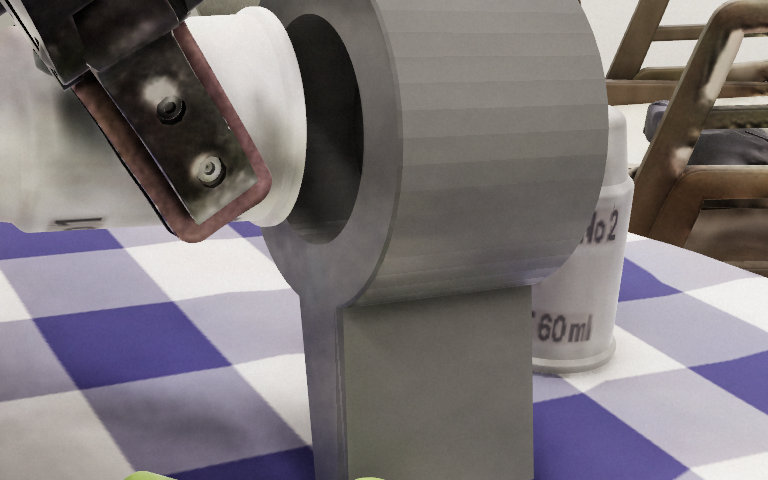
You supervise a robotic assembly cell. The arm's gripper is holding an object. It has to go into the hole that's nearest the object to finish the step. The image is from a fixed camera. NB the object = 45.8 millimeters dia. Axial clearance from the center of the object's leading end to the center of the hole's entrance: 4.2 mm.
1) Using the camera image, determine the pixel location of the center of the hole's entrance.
[309, 130]
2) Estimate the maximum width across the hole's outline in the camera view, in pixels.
231 px
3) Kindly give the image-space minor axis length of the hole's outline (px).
99 px
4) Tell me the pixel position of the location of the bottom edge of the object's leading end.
[270, 225]
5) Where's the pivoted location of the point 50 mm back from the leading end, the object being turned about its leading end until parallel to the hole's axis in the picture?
[18, 126]
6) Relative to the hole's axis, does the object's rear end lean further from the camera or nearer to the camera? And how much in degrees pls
further, 1 deg
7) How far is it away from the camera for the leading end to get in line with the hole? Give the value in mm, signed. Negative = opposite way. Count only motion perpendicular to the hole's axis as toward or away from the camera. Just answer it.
-13.7
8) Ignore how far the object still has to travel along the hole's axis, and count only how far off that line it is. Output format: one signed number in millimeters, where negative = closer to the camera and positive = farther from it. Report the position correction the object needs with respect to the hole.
-13.7
